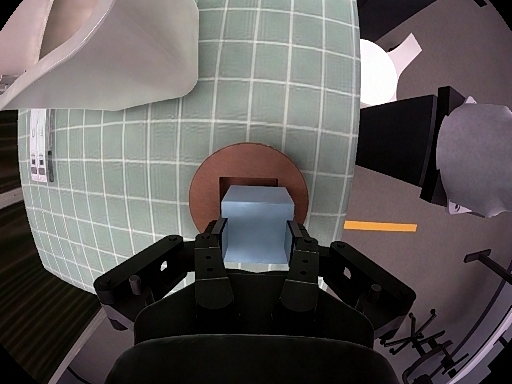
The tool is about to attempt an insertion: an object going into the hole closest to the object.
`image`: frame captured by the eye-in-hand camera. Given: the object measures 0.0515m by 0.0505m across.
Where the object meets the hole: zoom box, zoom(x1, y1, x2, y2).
zoom(190, 160, 310, 280)
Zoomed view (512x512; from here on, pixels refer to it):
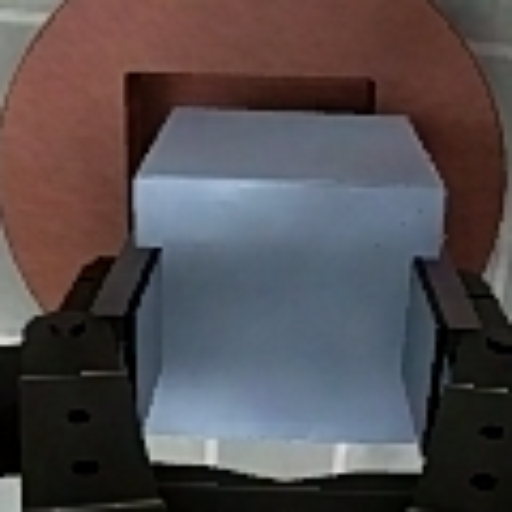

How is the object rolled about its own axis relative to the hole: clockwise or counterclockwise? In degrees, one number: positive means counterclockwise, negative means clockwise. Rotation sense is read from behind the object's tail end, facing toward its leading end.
0

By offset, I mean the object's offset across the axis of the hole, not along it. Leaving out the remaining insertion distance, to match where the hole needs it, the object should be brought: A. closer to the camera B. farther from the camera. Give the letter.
A

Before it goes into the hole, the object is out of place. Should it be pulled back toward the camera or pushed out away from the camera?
Pulled back

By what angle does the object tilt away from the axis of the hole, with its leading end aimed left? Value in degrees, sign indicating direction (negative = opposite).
0

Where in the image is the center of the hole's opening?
(247, 192)

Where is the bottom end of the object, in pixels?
(285, 220)

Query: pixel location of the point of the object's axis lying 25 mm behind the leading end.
(285, 262)

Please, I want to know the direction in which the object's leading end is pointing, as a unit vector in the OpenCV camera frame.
[0.01, -0.25, 0.97]

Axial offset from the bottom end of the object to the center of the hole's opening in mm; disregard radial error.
Hard to tell at this size: probably 0 to 8 mm. A closer look would help.

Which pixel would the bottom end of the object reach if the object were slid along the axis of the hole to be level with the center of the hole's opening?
(285, 214)

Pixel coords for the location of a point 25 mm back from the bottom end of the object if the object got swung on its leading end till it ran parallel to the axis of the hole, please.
(285, 263)

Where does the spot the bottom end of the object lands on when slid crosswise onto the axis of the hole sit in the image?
(246, 198)
